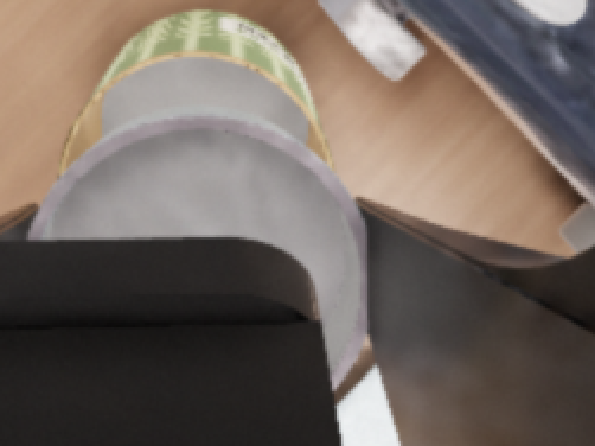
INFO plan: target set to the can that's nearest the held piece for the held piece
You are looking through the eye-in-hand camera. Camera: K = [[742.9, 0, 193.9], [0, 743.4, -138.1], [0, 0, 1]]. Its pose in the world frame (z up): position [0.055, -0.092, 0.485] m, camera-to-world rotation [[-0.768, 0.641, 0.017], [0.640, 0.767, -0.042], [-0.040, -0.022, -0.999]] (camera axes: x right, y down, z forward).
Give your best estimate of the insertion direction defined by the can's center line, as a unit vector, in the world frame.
[0.00, 0.00, -1.00]

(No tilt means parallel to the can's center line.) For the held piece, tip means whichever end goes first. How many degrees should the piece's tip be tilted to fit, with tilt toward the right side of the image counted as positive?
4°

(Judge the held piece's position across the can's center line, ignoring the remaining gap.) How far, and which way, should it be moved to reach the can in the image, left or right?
1 mm left

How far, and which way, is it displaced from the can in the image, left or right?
1 mm right

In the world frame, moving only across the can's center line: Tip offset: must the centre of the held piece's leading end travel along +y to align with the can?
no

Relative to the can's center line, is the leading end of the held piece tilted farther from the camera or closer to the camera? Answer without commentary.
closer

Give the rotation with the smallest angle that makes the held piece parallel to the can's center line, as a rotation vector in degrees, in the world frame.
[7, -1, 0]

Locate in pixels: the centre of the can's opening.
(196, 191)

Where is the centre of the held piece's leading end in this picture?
(197, 251)

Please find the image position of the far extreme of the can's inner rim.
(185, 327)

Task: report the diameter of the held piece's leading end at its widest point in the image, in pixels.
304 px

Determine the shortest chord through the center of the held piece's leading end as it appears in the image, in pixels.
288 px

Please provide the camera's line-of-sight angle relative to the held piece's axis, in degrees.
32°

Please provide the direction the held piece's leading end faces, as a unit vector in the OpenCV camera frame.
[-0.02, -0.08, 1.00]

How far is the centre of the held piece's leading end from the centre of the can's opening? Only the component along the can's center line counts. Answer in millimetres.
24 mm

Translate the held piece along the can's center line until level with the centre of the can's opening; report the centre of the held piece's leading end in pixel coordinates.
(201, 198)
